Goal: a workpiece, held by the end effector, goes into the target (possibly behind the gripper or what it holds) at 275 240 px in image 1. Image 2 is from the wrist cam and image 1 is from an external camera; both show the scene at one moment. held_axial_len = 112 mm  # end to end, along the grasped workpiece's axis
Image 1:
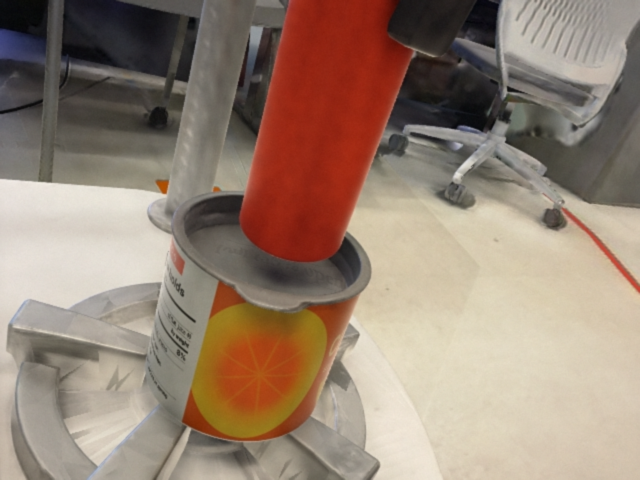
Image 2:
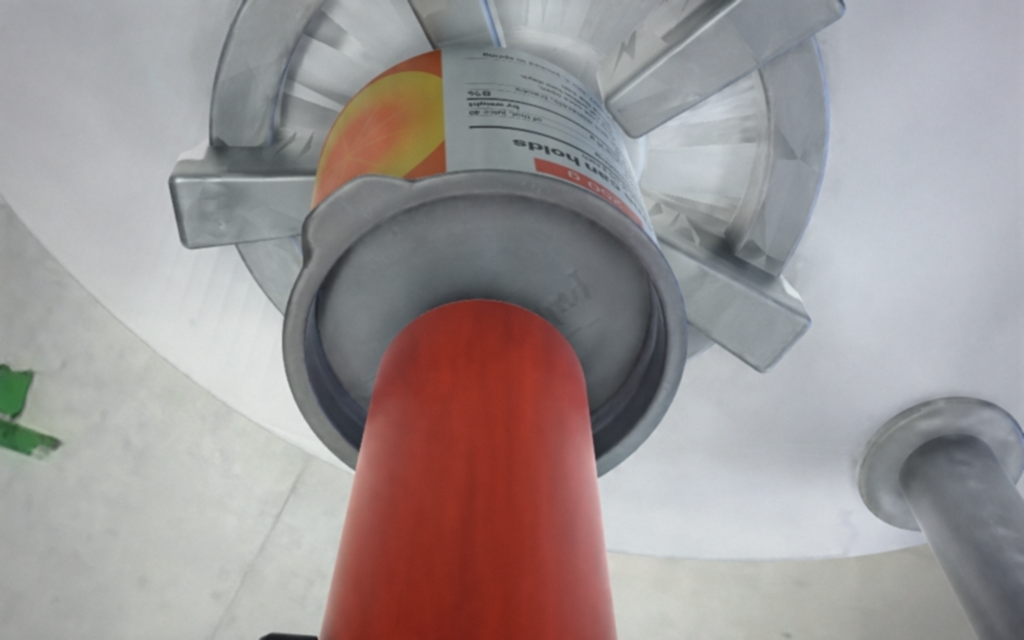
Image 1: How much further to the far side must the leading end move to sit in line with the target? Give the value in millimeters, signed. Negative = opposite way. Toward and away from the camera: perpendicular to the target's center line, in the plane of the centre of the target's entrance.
-4.0
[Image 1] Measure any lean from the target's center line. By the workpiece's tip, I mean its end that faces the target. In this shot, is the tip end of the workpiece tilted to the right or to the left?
It's tilted to the right.
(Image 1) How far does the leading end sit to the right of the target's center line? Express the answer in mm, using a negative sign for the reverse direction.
3.7
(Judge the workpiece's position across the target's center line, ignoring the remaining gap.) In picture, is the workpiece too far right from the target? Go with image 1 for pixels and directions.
Yes
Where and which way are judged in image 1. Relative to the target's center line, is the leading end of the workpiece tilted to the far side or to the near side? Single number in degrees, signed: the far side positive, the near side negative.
7
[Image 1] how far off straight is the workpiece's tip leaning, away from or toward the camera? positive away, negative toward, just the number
+7°
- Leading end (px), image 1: [290, 230]
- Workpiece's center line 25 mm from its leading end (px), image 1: [310, 165]
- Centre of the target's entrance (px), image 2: [486, 353]
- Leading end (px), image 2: [480, 391]
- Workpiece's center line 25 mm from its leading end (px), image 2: [476, 473]
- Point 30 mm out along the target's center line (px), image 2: [491, 471]
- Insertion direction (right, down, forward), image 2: [-0.04, -0.53, 0.84]
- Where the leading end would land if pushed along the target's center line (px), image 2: [480, 380]
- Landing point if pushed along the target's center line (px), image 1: [287, 238]
